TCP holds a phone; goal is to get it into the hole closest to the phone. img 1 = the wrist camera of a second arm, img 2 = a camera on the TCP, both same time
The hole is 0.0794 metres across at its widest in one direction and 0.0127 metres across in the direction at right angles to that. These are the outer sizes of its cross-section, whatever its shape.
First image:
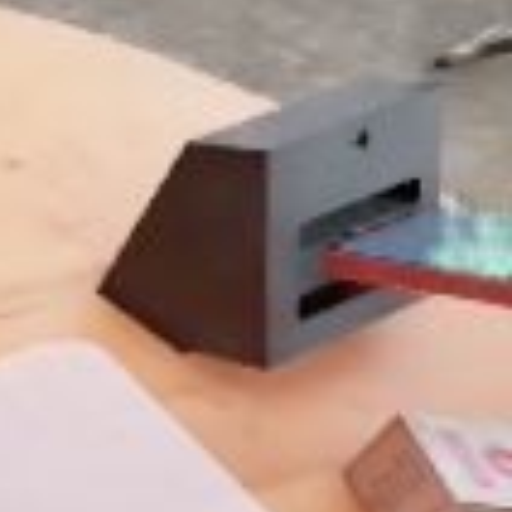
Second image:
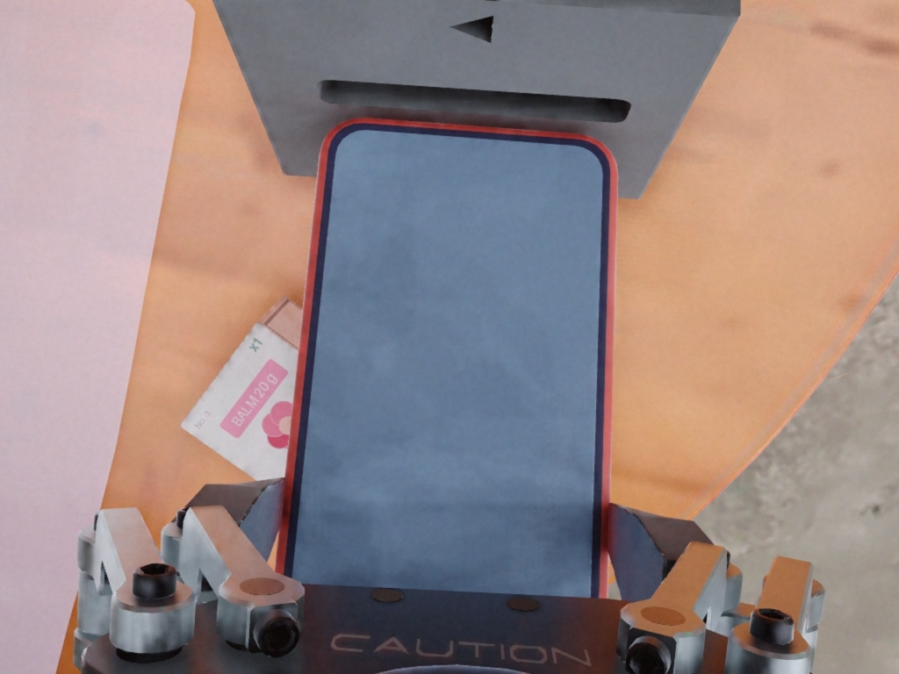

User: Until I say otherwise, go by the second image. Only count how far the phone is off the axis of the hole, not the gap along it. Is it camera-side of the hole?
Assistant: No.
